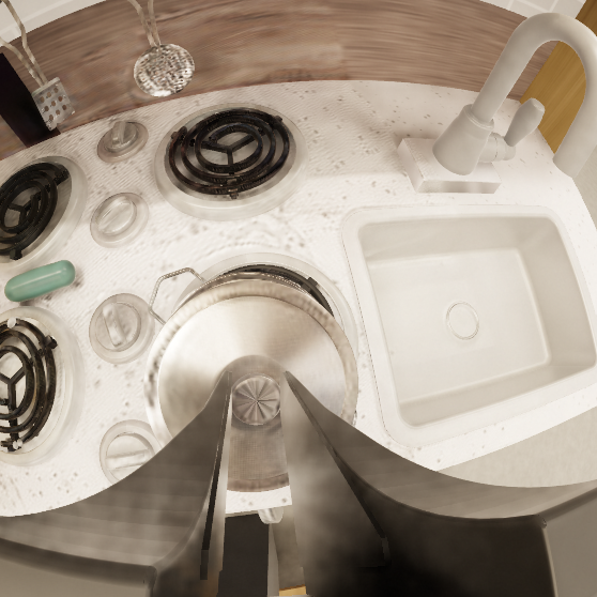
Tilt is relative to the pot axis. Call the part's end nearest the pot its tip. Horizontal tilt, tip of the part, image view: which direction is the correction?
Right
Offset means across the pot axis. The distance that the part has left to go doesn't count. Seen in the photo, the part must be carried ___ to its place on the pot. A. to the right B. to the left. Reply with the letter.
B
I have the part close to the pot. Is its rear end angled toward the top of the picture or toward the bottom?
Bottom
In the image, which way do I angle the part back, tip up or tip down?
Tip down
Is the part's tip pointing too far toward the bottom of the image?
No
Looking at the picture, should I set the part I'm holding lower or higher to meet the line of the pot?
higher
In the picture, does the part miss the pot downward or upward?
It misses downward in the picture.
